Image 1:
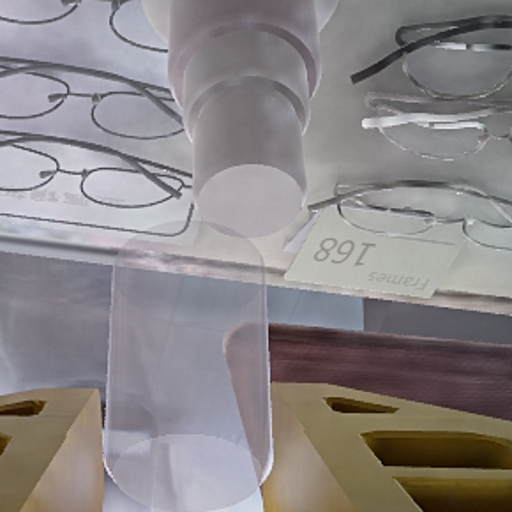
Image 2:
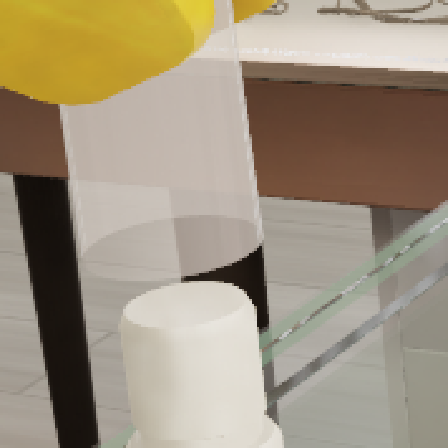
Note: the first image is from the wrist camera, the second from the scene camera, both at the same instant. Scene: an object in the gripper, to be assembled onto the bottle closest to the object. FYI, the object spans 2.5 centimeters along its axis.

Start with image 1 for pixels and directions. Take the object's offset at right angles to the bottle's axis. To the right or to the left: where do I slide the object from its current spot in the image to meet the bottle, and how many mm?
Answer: To the right, 6.8 mm
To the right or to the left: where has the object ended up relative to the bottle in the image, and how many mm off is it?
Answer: To the left, 6.8 mm
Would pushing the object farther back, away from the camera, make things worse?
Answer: Yes
